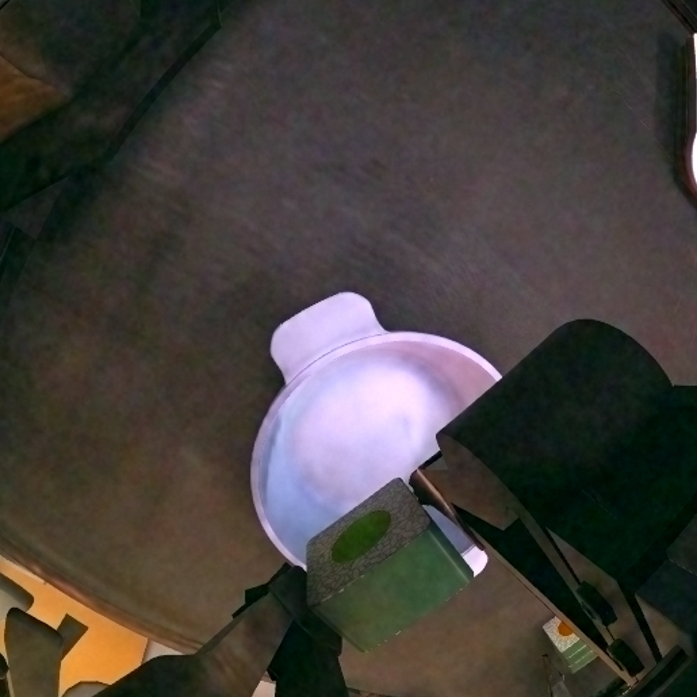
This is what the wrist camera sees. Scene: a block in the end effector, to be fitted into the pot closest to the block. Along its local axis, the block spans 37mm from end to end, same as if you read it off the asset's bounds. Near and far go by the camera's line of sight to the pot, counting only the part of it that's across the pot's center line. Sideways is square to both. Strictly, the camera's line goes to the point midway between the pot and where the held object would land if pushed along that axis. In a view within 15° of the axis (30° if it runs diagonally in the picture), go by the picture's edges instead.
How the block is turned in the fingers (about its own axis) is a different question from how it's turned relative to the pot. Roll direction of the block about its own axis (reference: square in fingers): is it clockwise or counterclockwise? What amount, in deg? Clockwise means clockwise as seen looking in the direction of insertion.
3° clockwise
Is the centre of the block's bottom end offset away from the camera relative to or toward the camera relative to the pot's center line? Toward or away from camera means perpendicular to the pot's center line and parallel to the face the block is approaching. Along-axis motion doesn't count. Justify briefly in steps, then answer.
Leading end at (370, 532), pot at (400, 481)
Gap along the axis ≈ 34.2 mm
Pushed straight in, it lands at (355, 483)
Its miss has a component of 15.4 px toward the camera
Scale that way ≈ 2.11 px/mm
Offset = 15.4 / 2.11 = 7.3 mm
Final answer: toward
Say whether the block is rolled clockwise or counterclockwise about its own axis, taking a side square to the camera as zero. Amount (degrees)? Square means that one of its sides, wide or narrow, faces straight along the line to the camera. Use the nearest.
19° counterclockwise
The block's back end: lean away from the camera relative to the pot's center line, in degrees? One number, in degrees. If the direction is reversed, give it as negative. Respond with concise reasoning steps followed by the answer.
Leading end at (370, 532)
30 mm back along its center line: (389, 581)
If it were straight, that would be at (391, 595)
The difference has a component of 12.6 px toward the camera
At about 2.64 px/mm, that's 12.6 / 2.64 = 4.8 mm
Its back end leans asin(4.8 / 30) = 9° that way, so its leading end points away from the camera
Final answer: -9
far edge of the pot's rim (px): (436, 571)
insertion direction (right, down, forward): [-0.17, -0.24, 0.95]
